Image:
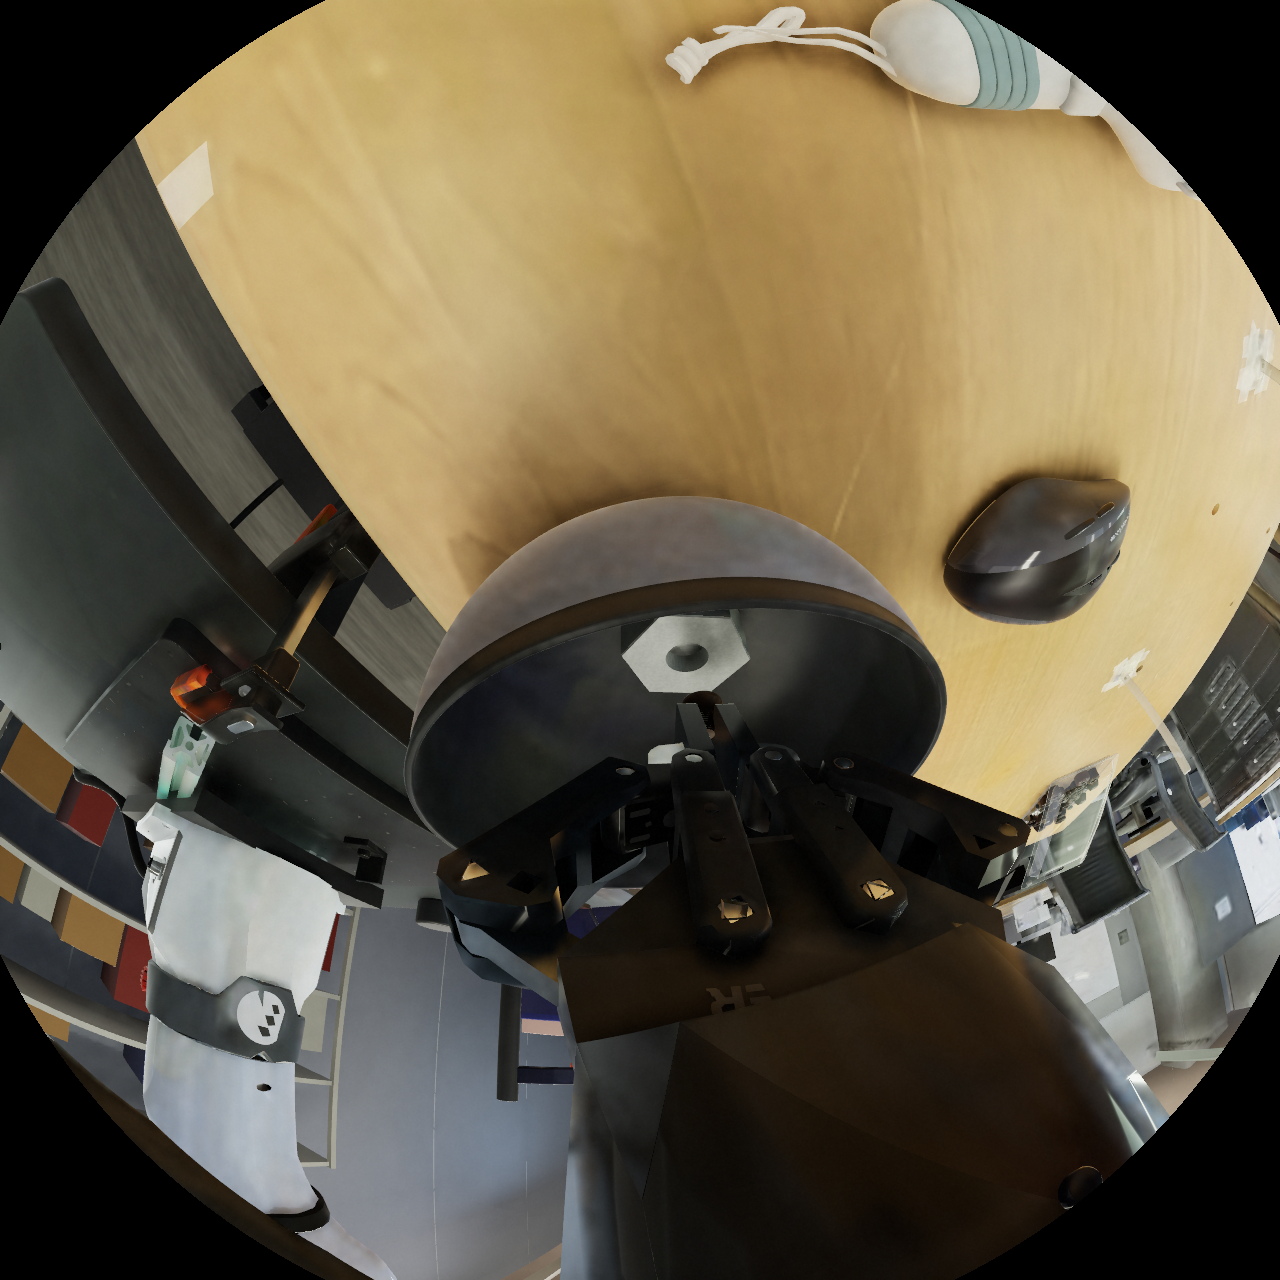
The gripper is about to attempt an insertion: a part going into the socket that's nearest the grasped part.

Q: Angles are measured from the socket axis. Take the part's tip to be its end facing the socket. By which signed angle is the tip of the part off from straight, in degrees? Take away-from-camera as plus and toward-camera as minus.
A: +4°

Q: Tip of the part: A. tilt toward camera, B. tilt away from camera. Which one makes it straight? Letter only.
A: A

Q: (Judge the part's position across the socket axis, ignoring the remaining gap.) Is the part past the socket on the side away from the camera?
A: Yes

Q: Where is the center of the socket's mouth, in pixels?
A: (687, 658)

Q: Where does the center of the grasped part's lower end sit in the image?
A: (701, 703)

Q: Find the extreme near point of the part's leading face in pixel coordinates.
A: (699, 690)

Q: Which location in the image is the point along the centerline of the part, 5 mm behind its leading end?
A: (702, 714)

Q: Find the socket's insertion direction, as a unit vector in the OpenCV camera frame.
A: [-0.02, -0.72, 0.69]

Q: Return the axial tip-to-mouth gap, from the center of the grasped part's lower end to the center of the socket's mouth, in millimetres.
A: 15

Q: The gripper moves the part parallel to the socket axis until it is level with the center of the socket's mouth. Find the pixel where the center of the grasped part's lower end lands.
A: (697, 671)
